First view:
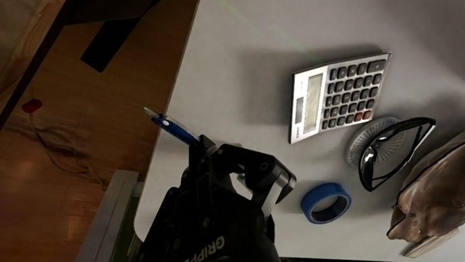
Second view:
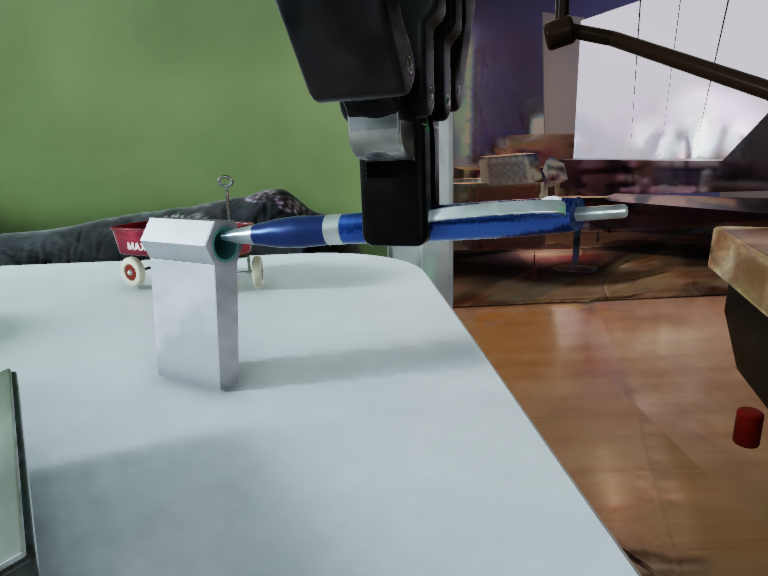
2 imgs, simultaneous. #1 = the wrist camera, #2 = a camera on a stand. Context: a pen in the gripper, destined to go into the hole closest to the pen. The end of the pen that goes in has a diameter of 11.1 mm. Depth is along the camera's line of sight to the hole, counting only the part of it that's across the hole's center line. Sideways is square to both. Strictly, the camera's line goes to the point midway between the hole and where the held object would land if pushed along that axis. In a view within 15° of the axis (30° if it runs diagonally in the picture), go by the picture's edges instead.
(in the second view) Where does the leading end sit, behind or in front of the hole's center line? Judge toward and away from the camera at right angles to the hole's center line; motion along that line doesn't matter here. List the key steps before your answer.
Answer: The second view: leading end at [222, 236], hole at [225, 244]
The first view: leading end at [244, 175], hole at [243, 174]
Let g be the gap along the axis, d the offset away from the second view's camera, and s the offset downward in the second view
s ≈ -2.7 mm
In the second view it looks -1.3 mm out along the axis: 0.72 g + 0.7 d + 0.01 s = -1.3
In the first view it looks 0.6 mm across the axis (right is positive): -0.86 d + 0.51 s = 0.6
Solving: g = 0.5 mm, d = -2.3 mm
=> In front
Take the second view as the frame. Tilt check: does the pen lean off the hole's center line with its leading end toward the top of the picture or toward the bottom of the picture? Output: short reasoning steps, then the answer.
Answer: Leading end at [222, 236]
50 mm back along its center line: [341, 229]
If it were straight, that would be at [332, 244]
The difference has a component of 16.9 px toward the top of the picture
At about 2.93 px/mm, that's 16.9 / 2.93 = 5.8 mm
Its tail end leans asin(5.8 / 50) = 7° that way, so its leading end points toward the bottom of the picture
=> Down
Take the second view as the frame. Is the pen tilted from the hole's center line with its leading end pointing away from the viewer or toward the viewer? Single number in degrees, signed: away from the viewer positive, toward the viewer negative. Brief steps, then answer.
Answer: If it were straight, the pen would be seen about 45° from end-on
It's seen about 53° from end-on
Its tail end leans 53 - 45 = 8° away from the viewer, so its leading end points toward the viewer
=> -8
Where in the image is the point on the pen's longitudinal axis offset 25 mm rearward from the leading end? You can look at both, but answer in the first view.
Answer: [232, 167]
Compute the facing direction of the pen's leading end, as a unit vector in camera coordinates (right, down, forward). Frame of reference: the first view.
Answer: [0.64, 0.52, 0.57]
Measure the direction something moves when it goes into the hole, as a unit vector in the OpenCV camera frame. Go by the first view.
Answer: [0.54, 0.66, 0.53]
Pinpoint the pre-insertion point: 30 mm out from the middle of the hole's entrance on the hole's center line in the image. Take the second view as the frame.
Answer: [287, 249]
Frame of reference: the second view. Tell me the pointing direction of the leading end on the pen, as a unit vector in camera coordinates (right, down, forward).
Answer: [-0.94, 0.02, 0.35]
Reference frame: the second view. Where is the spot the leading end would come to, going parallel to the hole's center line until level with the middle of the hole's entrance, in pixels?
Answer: [221, 236]
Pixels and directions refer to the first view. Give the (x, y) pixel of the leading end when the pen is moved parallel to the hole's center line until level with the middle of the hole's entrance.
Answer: [245, 175]
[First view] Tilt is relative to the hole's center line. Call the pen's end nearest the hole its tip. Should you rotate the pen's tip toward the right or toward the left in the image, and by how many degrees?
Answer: Toward the left, 10°
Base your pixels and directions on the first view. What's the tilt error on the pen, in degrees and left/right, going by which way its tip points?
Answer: 10° right
